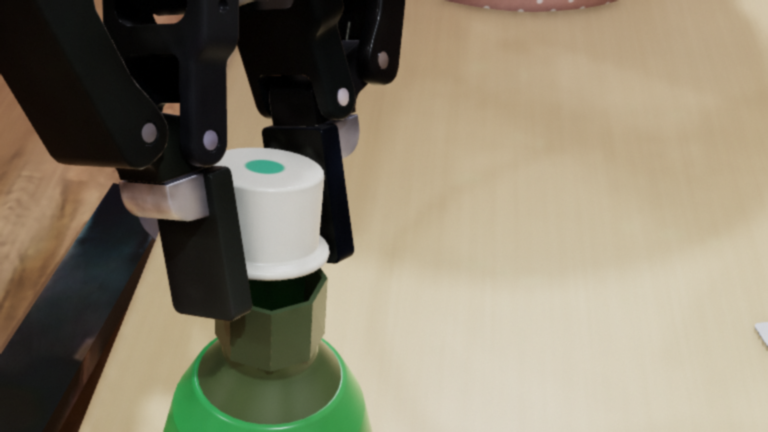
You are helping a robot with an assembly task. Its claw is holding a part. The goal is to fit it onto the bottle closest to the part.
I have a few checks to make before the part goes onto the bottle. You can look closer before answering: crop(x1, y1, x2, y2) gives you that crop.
crop(170, 140, 380, 350)
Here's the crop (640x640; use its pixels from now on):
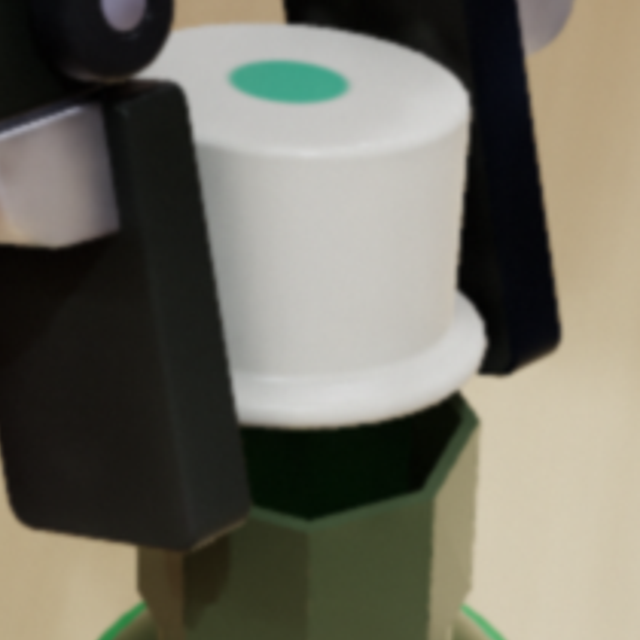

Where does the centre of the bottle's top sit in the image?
(307, 419)

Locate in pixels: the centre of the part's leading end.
(272, 338)

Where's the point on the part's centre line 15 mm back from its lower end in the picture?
(283, 175)

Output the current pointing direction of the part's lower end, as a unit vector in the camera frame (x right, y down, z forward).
[-0.10, 0.92, 0.38]

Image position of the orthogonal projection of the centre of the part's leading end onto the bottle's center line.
(309, 358)

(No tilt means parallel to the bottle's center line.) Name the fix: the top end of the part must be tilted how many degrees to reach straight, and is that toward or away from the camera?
14 degrees toward the camera

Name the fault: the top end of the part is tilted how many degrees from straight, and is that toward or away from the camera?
14 degrees away from the camera

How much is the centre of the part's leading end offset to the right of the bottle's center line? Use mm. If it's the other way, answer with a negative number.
-3.1

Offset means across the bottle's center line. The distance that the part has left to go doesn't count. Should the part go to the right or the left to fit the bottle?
It should go to the right.

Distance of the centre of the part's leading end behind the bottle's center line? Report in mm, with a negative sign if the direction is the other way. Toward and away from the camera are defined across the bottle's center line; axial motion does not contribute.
2.6

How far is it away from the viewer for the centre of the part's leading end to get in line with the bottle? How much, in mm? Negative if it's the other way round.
-2.6

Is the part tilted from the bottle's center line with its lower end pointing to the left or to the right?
Left

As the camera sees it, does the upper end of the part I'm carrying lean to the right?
Yes
